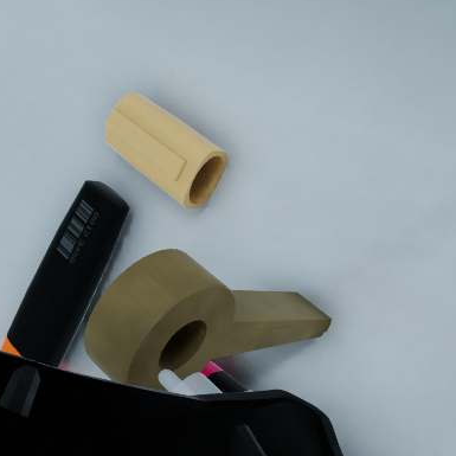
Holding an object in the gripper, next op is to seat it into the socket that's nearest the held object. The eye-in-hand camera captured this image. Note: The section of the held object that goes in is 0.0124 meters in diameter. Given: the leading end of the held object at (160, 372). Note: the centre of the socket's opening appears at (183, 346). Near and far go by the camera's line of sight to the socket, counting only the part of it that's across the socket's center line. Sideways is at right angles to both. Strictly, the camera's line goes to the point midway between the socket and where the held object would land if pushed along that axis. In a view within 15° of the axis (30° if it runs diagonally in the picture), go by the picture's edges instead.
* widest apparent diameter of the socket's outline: 64 px
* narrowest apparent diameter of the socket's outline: 28 px
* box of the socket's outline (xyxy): [159, 320, 206, 371]
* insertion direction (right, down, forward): [-0.67, -0.55, 0.50]
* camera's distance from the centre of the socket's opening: 18.9 cm
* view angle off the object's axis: 67 degrees
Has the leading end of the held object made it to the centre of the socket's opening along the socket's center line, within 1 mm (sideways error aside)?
yes
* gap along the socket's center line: 0 mm
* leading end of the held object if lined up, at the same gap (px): (184, 347)
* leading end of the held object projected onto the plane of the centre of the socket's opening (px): (159, 371)
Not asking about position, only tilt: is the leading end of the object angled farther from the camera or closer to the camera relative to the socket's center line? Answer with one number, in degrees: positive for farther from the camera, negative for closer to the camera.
-4
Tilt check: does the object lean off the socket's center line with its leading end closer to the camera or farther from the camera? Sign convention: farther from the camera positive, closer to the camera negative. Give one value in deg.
-4
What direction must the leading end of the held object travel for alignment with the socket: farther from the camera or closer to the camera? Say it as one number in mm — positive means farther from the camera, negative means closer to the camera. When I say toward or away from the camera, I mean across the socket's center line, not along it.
0
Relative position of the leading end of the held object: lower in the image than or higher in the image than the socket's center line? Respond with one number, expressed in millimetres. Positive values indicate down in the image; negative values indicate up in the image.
8
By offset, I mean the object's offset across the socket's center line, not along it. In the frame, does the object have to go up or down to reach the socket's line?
It has to go up in the frame.
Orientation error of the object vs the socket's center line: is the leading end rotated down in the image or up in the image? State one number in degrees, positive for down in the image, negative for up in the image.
-1
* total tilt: 4 degrees
